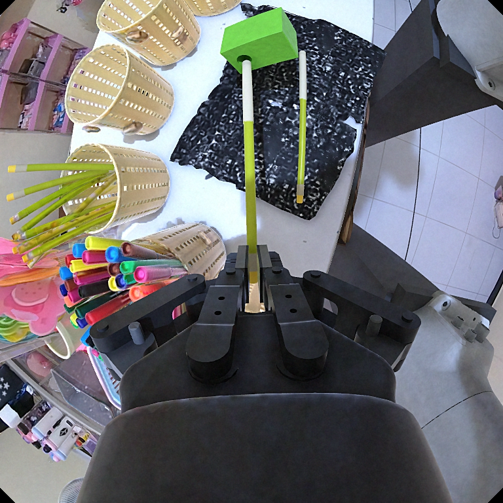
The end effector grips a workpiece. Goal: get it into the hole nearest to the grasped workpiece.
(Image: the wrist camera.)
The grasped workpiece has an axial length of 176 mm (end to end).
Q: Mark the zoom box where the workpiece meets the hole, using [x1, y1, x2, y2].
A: [190, 10, 290, 110]
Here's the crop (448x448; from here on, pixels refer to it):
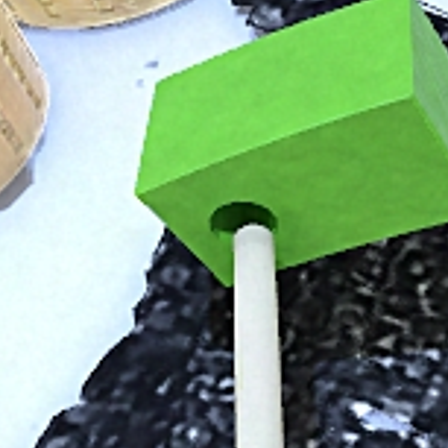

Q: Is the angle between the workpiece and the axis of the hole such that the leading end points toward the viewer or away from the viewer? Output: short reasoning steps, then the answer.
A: If it were straight, the workpiece would be seen about 44° from end-on
It's seen about 46° from end-on
Its tail end leans 46 - 44 = 2° away from the viewer, so its leading end points toward the viewer
So: Toward

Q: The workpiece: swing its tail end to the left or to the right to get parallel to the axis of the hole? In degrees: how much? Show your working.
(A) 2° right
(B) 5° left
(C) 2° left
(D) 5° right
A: Leading end at (253, 233)
50 mm back along its center line: (259, 440)
If it were straight, that would be at (235, 435)
The difference has a component of 24.3 px to the right
At about 6.11 px/mm, that's 24.3 / 6.11 = 4.0 mm
Its tail end leans asin(4.0 / 50) = 5° that way, so its leading end points to the left
So: B
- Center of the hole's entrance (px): (243, 224)
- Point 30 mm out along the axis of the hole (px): (232, 335)
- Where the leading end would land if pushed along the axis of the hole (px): (254, 224)
